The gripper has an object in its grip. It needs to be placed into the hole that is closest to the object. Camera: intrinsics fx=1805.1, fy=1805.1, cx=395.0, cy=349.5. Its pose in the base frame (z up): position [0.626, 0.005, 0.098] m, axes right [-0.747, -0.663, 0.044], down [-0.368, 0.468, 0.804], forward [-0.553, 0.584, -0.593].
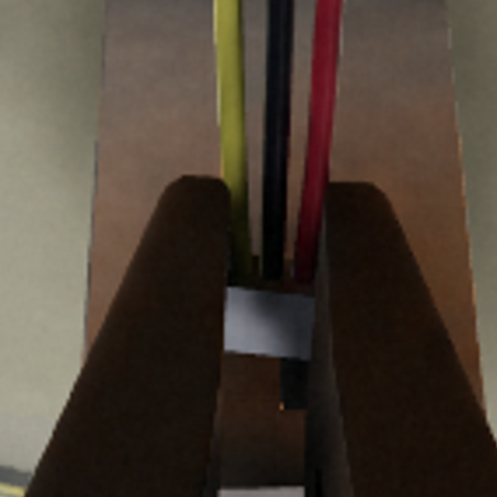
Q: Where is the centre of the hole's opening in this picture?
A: [348, 378]
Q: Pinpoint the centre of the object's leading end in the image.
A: [267, 340]
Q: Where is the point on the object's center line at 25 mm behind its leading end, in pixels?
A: [290, 30]
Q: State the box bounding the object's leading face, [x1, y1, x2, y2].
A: [212, 316, 320, 365]
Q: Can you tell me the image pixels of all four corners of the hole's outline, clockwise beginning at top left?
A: [278, 350], [416, 347], [420, 407], [279, 410]
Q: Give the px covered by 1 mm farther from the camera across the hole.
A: 13.0
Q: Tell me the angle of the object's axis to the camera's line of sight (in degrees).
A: 37°
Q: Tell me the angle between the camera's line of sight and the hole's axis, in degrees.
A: 36°
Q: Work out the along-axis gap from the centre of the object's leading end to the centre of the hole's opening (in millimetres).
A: 5.9 mm
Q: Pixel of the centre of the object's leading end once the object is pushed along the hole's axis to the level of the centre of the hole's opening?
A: [269, 397]
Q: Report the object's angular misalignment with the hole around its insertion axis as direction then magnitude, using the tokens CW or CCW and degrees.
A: CW 7
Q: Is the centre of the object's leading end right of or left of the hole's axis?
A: left
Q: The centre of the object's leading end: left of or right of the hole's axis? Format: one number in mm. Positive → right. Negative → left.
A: -5.0
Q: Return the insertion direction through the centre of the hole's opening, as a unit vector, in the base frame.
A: [-0.64, 0.77, 0.00]
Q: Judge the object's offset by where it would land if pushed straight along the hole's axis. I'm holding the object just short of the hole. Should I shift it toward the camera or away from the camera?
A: I should shift it away from the camera.
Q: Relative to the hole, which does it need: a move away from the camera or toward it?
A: away
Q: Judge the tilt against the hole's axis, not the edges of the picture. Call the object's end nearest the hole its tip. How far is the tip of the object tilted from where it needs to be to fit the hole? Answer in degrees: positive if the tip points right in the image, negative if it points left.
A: -4°
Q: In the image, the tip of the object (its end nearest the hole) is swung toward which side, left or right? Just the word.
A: left
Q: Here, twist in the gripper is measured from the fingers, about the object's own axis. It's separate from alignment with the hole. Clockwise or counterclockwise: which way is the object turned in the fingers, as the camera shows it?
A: clockwise
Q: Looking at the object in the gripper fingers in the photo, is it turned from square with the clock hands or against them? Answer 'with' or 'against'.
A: with
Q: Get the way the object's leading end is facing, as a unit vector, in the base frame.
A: [-0.58, 0.81, 0.00]
